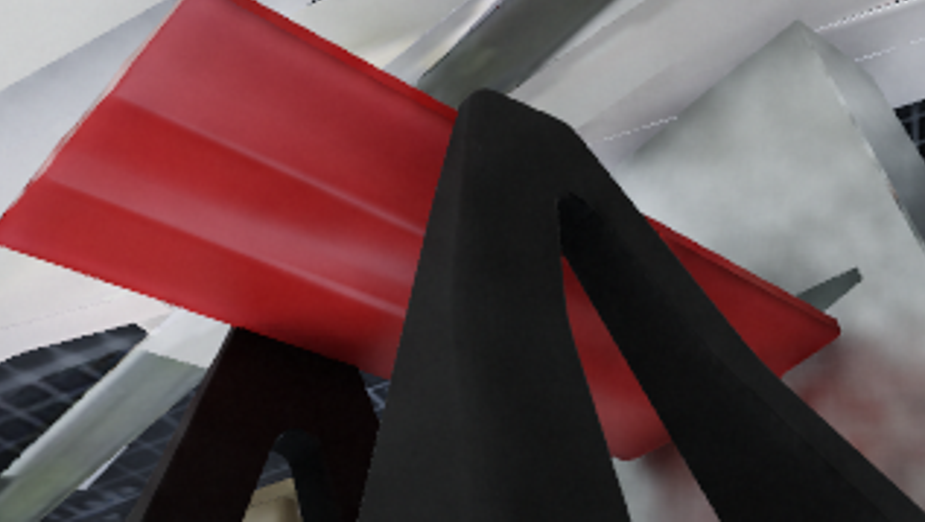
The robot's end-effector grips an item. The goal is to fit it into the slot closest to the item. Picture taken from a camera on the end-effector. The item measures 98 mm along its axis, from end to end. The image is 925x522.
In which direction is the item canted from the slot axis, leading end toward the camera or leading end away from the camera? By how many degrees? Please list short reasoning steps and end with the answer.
If it were straight, the item would be seen about 37° from end-on
It's seen about 42° from end-on
Its tail end leans 42 - 37 = 5° away from the camera, so its leading end points toward the camera
So: toward, 5 deg
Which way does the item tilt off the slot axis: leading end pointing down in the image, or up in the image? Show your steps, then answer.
Leading end at (729, 397)
50 mm back along its center line: (470, 286)
If it were straight, that would be at (478, 326)
The difference has a component of 35.4 px up in the image
At about 8.82 px/mm, that's 35.4 / 8.82 = 4.0 mm
Its tail end leans asin(4.0 / 50) = 5° that way, so its leading end points down in the image
So: down
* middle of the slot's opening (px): (744, 345)
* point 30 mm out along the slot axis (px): (614, 300)
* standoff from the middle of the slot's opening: 1.0 mm
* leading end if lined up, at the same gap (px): (740, 344)
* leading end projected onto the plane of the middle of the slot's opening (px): (733, 398)
